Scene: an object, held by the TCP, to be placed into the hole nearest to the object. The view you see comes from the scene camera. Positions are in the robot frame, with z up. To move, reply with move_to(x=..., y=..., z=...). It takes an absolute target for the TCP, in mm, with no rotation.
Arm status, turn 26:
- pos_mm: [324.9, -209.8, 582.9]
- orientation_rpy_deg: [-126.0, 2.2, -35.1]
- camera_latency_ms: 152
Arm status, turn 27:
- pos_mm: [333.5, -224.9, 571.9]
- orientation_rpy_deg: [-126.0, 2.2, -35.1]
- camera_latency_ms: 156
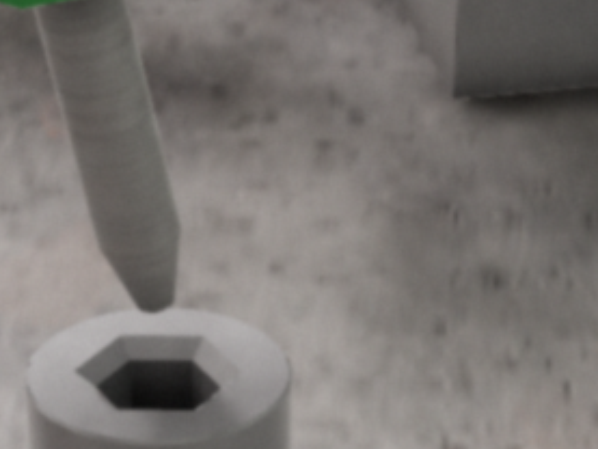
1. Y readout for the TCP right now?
-224.9
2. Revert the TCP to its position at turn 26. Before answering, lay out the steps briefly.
Now at [333.5, -224.9, 571.9]
Move by [-8.6, 15.1, 11.0]
x: 333.5 - 8.6 = 324.9
y: -224.9 + 15.1 = -209.8
z: 571.9 + 11.0 = 582.9
Answer: move_to(x=324.9, y=-209.8, z=582.9)
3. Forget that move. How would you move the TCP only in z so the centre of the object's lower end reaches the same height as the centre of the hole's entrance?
move_to(x=333.5, y=-224.9, z=566.0)
